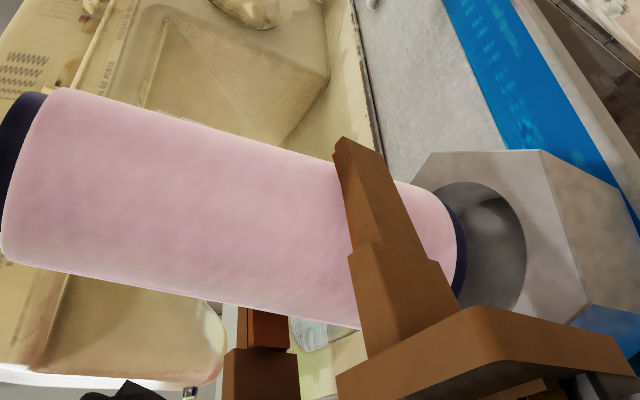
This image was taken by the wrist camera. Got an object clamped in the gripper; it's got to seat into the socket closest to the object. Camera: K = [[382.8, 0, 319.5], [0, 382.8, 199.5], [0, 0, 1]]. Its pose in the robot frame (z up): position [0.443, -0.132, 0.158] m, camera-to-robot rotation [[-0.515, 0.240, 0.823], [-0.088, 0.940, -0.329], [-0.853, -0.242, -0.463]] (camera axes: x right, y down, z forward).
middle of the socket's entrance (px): (448,259)
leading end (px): (412,261)
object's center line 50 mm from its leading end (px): (283,231)
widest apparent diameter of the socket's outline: 165 px
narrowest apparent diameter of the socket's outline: 131 px
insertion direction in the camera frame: [0.85, 0.24, 0.46]
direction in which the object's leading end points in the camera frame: [0.85, 0.25, 0.47]

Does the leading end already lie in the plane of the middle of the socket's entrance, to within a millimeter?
yes
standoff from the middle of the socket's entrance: 0.8 mm
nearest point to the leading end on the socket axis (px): (447,259)
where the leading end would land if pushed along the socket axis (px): (414,262)
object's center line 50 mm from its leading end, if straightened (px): (283,232)

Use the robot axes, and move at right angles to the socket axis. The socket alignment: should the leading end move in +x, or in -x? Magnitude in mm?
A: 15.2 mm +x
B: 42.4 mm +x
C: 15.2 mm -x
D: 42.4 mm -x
C

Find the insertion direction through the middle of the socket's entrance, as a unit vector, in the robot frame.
[0.00, 0.00, -1.00]

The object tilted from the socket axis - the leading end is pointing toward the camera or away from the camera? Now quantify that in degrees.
0 degrees

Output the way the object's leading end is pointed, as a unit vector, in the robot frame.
[0.01, 0.01, -1.00]

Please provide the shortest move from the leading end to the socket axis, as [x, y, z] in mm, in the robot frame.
[-15.2, 0.8, 0.0]

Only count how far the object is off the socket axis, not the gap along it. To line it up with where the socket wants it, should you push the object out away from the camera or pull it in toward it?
Pull in

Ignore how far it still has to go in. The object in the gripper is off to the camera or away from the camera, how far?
Away from the camera, 14.8 mm.

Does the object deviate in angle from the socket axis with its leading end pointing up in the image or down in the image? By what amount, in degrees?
down, 1 degree

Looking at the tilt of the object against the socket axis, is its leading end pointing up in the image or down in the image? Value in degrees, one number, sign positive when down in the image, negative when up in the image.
1

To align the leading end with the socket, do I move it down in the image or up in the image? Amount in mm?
up, 3.4 mm

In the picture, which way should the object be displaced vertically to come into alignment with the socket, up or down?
Up
